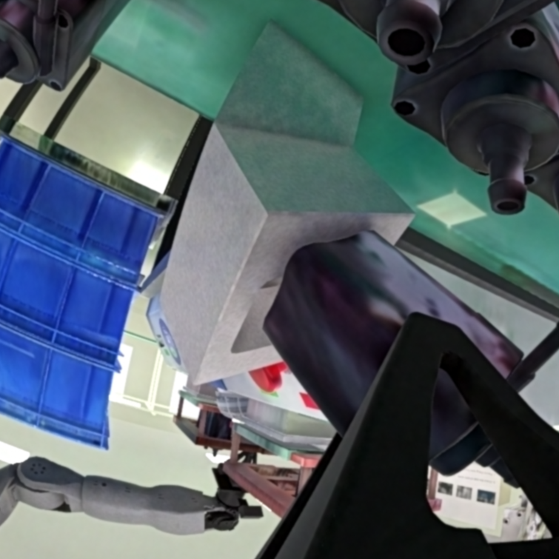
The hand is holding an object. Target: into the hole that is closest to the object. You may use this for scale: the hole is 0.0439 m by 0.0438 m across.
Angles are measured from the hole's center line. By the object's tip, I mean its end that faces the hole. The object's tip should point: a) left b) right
b
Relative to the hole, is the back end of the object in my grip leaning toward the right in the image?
Yes
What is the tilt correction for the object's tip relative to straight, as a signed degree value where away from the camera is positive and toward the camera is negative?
+1.8°
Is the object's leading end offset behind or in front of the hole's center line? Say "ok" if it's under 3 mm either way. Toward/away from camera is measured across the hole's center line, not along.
in front
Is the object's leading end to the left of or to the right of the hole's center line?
right
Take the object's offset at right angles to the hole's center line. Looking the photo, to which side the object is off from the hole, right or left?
Right
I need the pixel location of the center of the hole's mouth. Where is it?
(293, 311)
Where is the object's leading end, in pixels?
(318, 279)
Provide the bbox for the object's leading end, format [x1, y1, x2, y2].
[257, 226, 378, 333]
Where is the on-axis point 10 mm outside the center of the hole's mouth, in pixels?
(307, 333)
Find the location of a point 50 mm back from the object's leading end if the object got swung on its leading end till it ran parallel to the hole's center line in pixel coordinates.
(413, 406)
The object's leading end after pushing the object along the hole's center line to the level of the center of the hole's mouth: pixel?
(312, 270)
